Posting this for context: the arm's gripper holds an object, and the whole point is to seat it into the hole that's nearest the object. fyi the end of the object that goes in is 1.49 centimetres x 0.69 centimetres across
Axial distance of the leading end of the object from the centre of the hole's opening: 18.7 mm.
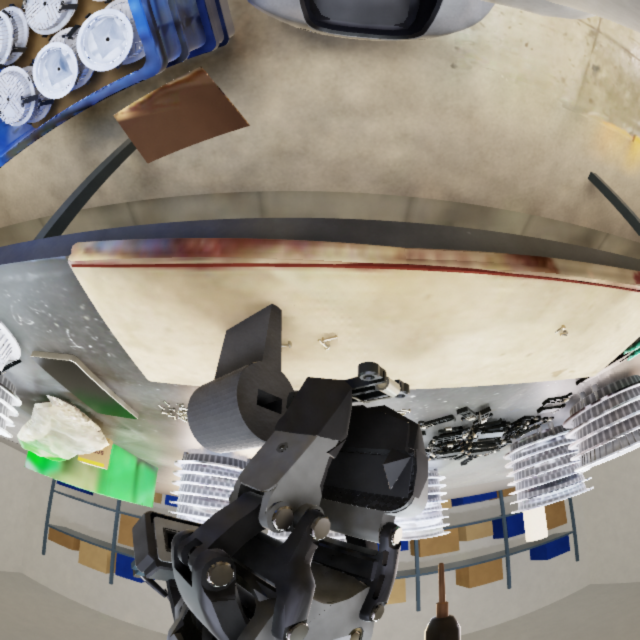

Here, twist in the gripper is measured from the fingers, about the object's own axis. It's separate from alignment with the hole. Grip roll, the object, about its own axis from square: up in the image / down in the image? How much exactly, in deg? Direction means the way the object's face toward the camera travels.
Down, 7 degrees
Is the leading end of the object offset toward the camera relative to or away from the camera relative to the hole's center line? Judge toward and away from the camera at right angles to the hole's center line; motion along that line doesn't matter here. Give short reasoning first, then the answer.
Leading end at (298, 405), hole at (269, 401)
Gap along the axis ≈ 18.7 mm
Pushed straight in, it lands at (269, 413)
Its miss has a component of 4.0 px toward the camera
Scale that way ≈ 1.42 px/mm
Offset = 4.0 / 1.42 = 2.8 mm
Answer: Toward
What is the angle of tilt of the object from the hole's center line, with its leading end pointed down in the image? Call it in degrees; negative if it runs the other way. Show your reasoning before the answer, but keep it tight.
Leading end at (298, 405)
30 mm back along its center line: (353, 394)
If it were straight, that would be at (354, 387)
The difference has a component of 6.3 px down in the image
At about 2.51 px/mm, that's 6.3 / 2.51 = 2.5 mm
Its rear end leans asin(2.5 / 30) = 5° that way, so its leading end points up in the image
Answer: -5
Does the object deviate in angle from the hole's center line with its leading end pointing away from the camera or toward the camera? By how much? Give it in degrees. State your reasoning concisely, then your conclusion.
Leading end at (298, 405)
30 mm back along its center line: (353, 394)
If it were straight, that would be at (354, 387)
The difference has a component of 2.3 px toward the camera
At about 1.24 px/mm, that's 2.3 / 1.24 = 1.9 mm
Its rear end leans asin(1.9 / 30) = 4° that way, so its leading end points away from the camera
Answer: Away, 4 degrees
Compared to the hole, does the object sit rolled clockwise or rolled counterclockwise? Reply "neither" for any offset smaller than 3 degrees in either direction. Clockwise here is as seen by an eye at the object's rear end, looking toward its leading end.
neither
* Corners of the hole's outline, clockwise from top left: (258, 388), (282, 399), (281, 414), (256, 404)
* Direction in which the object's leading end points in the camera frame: [-0.77, 0.30, 0.57]
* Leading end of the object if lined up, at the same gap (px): (298, 392)
